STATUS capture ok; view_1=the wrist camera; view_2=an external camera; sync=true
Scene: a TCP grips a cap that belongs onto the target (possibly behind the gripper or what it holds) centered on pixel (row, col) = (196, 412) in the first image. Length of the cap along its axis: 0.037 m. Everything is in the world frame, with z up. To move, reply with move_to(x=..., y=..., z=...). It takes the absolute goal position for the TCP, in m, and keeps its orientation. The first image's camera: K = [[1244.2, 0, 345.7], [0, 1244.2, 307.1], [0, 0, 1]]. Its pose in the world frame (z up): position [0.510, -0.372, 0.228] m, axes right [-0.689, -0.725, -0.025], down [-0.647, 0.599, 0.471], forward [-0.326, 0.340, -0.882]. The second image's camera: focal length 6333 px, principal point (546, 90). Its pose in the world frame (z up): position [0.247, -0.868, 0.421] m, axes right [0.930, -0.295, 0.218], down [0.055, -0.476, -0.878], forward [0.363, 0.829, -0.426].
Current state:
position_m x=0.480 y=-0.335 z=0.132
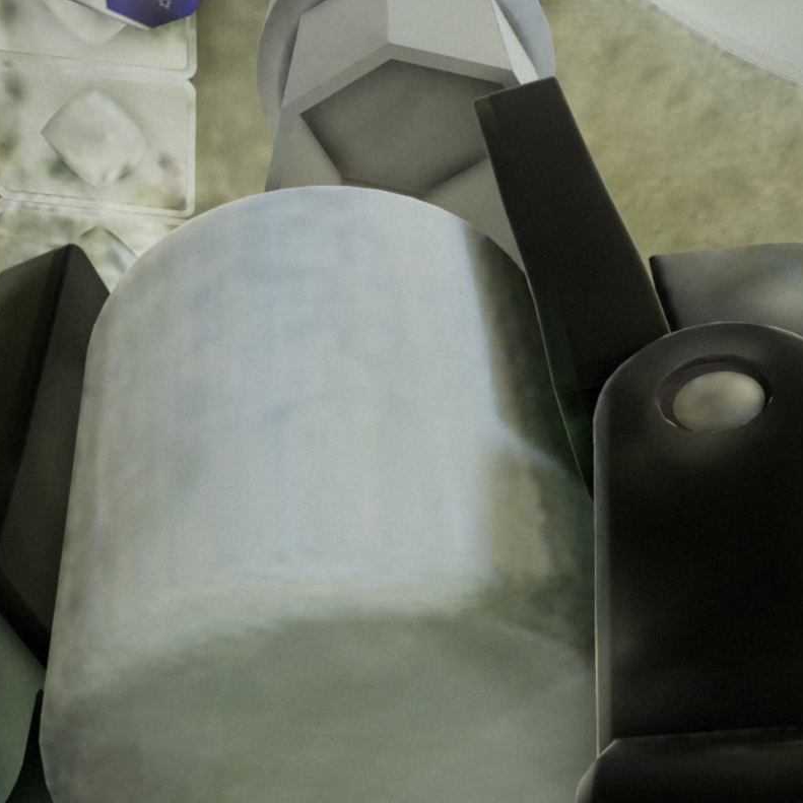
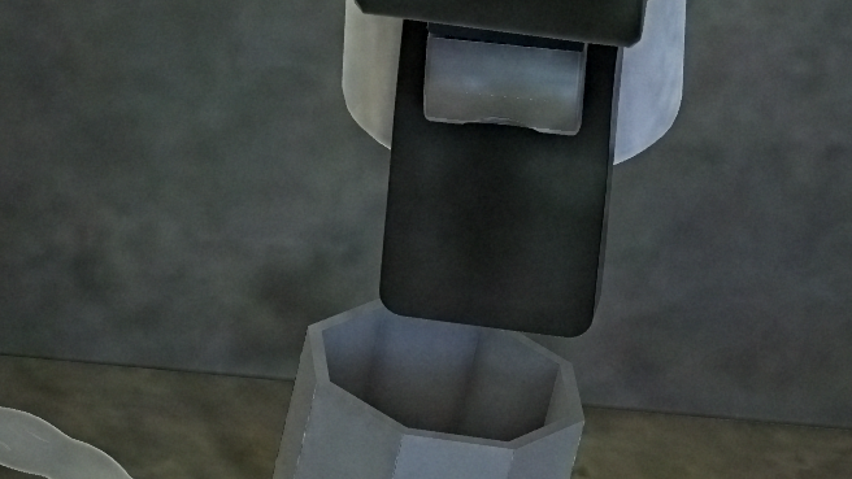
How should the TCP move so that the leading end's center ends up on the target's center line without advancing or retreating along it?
move_to(x=0.477, y=-0.342, z=0.132)
